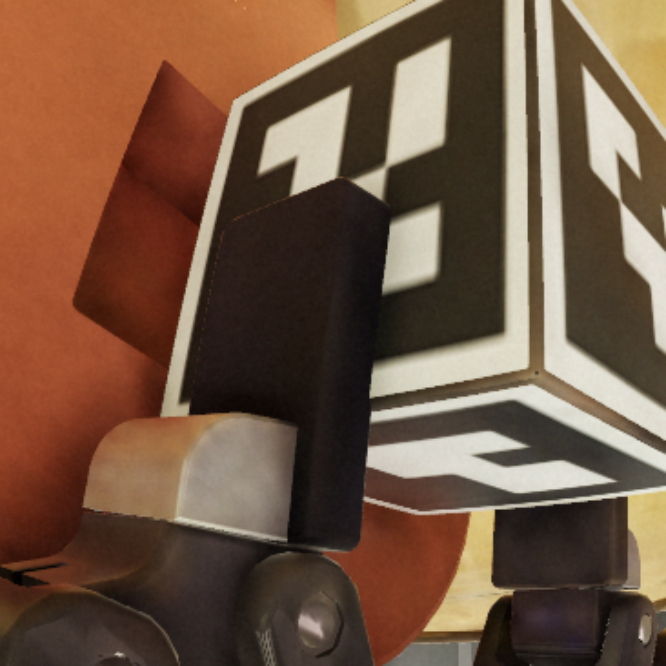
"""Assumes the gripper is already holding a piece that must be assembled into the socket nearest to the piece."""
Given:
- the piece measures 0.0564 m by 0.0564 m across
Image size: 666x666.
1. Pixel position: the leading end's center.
(324, 319)
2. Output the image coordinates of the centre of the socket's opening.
(250, 261)
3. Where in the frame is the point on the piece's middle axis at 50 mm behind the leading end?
(599, 243)
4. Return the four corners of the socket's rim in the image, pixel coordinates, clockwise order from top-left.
(164, 58), (359, 234), (357, 477), (70, 306)
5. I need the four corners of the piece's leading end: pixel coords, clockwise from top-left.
(230, 97), (434, 244), (418, 516), (152, 437)
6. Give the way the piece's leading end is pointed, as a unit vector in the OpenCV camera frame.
[-0.82, 0.28, 0.50]
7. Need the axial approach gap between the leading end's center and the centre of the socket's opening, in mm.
8 mm
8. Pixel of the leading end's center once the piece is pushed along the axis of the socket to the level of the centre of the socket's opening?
(289, 337)
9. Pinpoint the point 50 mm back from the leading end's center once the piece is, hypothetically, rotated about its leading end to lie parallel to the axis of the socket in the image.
(592, 182)
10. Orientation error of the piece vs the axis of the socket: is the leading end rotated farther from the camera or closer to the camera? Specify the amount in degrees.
farther, 11 deg
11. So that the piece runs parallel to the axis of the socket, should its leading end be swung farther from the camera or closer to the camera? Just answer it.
closer
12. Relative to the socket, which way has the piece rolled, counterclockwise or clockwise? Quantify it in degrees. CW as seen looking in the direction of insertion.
counterclockwise, 8 deg
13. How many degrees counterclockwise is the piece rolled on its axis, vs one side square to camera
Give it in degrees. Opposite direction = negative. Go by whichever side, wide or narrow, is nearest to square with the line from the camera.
-32
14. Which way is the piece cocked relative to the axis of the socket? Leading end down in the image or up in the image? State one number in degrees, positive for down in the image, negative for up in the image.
-8
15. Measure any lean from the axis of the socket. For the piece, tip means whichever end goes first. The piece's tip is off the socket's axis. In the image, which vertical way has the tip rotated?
Up
